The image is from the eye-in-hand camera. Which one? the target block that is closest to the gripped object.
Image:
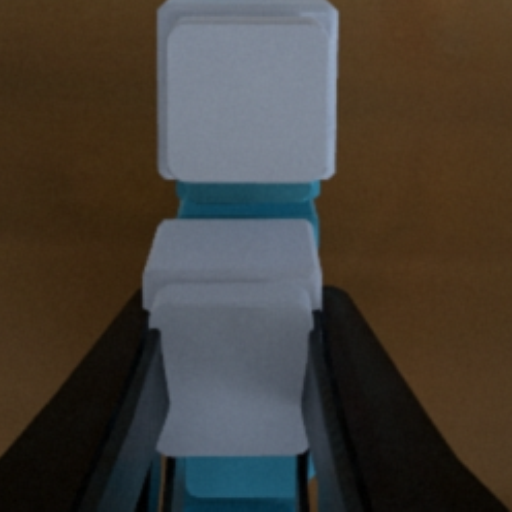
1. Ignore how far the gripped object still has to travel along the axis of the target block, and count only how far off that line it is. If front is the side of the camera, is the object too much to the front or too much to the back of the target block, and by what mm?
Too much to the front, 12.3 mm.
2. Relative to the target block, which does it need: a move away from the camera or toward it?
away
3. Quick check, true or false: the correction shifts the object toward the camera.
False
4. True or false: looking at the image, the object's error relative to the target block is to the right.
False
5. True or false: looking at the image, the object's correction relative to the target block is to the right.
True
